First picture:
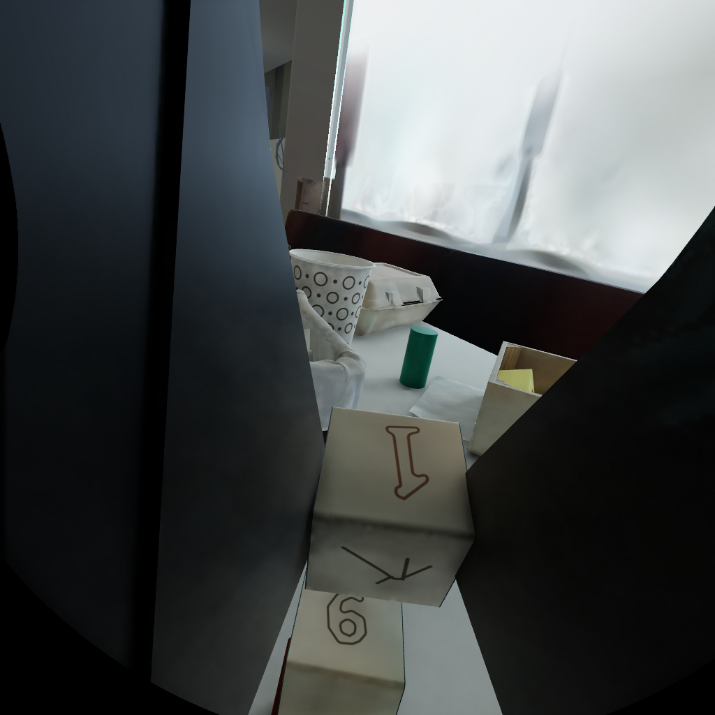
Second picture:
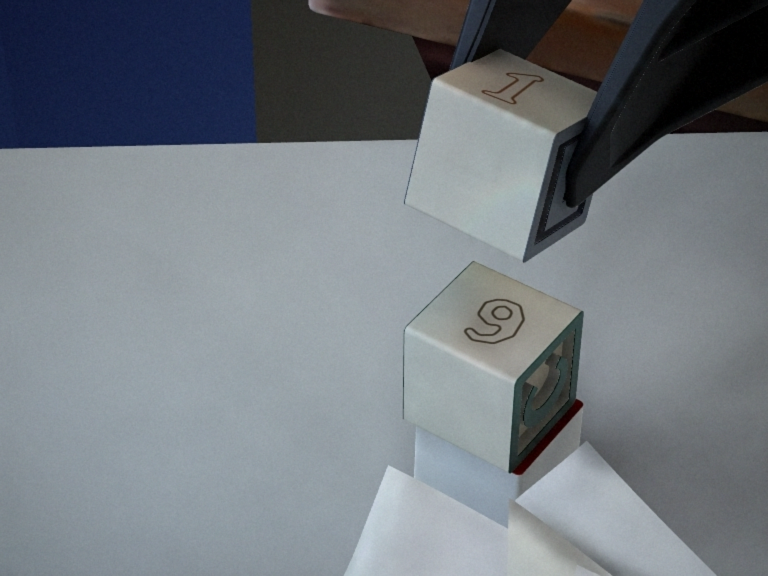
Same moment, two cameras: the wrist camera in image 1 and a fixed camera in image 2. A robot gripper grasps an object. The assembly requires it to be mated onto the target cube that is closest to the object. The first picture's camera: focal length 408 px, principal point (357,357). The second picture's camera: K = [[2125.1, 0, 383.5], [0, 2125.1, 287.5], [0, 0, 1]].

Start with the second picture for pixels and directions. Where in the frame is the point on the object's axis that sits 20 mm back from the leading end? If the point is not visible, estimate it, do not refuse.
(517,134)
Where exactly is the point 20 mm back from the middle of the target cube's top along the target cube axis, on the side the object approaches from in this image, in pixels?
(498,252)
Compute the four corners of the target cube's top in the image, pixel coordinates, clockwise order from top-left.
(402,327), (474,258), (585,309), (516,382)
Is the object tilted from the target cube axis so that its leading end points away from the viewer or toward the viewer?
toward
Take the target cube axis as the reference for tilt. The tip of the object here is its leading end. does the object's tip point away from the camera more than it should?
no
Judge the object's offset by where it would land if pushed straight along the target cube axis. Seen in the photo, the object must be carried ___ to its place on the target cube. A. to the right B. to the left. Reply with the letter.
A
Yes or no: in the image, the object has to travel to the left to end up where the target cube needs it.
No
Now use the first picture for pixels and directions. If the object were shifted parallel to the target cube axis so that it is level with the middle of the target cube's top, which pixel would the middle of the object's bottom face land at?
(355,620)
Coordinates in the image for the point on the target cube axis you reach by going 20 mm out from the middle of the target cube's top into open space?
(362,565)
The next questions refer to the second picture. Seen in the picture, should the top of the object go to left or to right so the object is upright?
left
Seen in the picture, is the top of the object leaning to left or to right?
right
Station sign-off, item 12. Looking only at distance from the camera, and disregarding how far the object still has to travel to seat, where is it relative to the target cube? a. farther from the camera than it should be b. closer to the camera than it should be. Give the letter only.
a
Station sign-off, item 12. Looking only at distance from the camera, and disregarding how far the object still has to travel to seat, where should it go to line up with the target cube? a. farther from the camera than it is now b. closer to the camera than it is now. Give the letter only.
b
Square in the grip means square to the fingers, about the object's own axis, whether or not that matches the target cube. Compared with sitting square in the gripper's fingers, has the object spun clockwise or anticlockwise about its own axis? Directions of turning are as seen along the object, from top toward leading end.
anticlockwise
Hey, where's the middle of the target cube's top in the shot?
(494,318)
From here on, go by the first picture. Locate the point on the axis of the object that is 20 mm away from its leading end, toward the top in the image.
(385,490)
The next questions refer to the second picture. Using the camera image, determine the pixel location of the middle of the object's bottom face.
(495,214)
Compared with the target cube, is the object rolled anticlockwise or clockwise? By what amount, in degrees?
1 degree anticlockwise
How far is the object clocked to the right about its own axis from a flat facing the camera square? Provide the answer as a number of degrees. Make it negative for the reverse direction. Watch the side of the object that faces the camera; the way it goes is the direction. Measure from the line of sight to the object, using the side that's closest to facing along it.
-23
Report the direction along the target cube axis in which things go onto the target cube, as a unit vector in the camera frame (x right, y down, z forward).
[-0.01, 0.75, 0.66]
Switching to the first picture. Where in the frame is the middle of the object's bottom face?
(374,537)
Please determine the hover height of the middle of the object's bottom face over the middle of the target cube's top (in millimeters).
30
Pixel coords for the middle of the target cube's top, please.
(350,618)
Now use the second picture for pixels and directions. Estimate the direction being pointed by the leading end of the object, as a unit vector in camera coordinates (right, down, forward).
[-0.21, 0.85, 0.48]
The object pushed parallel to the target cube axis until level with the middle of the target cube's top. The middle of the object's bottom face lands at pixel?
(489,315)
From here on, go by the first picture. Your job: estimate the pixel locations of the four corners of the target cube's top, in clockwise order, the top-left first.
(306,565), (402,582), (406,687), (283,664)
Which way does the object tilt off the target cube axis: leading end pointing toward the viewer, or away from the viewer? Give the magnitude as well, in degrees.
17 degrees away
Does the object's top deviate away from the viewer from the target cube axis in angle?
no
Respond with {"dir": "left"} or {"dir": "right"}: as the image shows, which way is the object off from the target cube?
{"dir": "right"}
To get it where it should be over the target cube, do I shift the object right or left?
left
